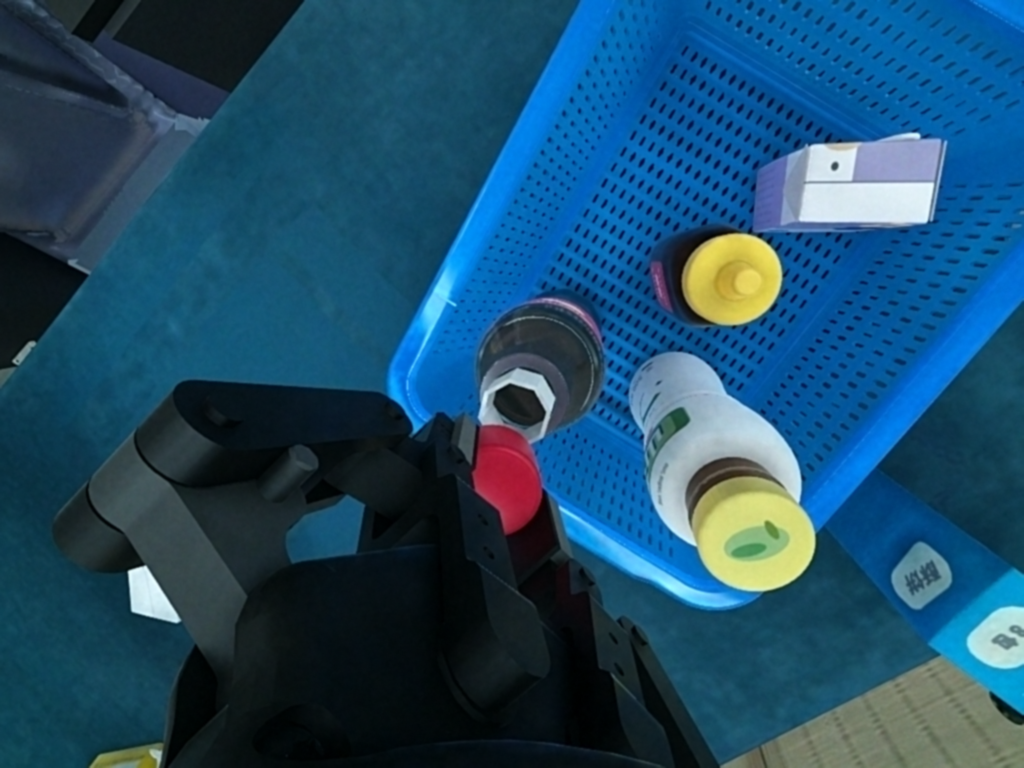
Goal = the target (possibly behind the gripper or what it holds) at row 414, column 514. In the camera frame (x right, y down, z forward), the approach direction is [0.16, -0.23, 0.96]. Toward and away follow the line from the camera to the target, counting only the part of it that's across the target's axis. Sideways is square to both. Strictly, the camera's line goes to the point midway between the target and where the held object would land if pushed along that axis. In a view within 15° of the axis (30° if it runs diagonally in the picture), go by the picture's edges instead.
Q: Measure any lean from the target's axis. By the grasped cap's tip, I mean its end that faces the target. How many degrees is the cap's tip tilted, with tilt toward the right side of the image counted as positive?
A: -11°

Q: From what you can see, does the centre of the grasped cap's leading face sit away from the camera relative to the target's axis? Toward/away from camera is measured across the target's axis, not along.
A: Yes

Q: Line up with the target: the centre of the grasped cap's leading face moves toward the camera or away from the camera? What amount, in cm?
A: Toward, 1.82 cm

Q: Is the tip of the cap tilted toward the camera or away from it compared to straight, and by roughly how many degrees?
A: Away from the camera, 6°

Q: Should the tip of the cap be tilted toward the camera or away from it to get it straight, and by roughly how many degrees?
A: Toward the camera, 6°

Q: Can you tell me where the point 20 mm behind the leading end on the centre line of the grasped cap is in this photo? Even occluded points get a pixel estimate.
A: (492, 493)

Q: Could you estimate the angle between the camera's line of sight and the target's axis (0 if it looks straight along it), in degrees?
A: 19°

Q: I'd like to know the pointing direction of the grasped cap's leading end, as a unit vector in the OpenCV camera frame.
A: [-0.05, -0.23, 0.97]

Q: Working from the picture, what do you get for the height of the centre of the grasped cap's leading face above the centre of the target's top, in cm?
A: 0.58 cm

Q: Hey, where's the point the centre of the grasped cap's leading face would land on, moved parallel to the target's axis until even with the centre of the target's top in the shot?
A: (495, 461)

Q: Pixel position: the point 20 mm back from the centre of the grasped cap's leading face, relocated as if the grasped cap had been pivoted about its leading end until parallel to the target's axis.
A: (478, 492)
